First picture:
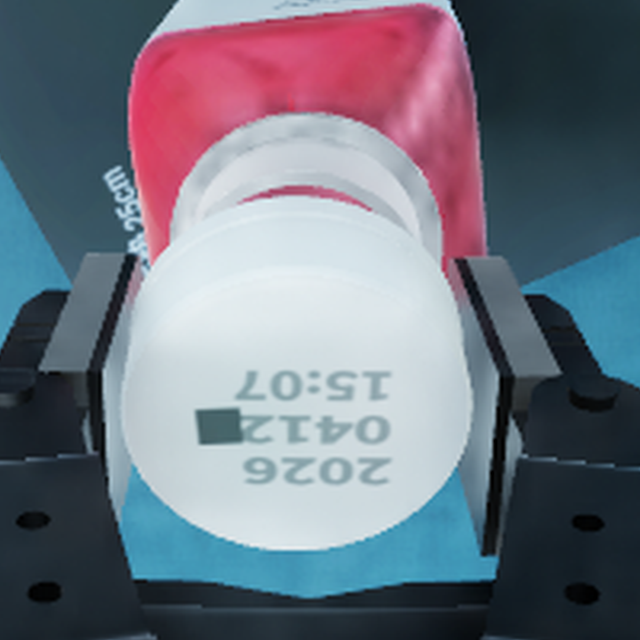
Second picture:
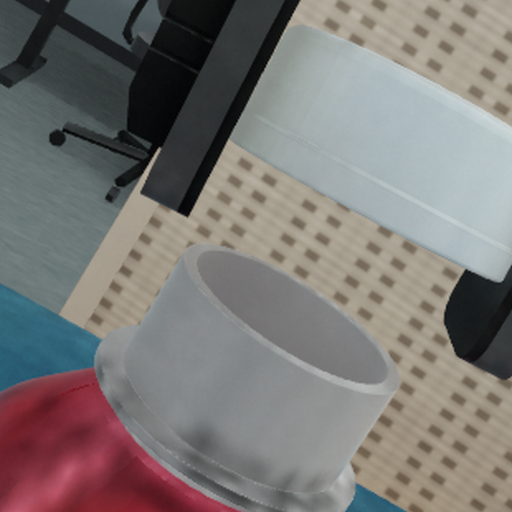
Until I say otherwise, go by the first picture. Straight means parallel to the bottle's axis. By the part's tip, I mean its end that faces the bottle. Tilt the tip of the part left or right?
Right

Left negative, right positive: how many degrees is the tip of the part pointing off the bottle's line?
-4°

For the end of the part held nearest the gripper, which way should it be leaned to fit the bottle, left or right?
left

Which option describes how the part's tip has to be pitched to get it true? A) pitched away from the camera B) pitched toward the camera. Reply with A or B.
A

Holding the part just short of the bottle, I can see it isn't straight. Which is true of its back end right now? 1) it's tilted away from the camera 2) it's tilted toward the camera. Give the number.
1
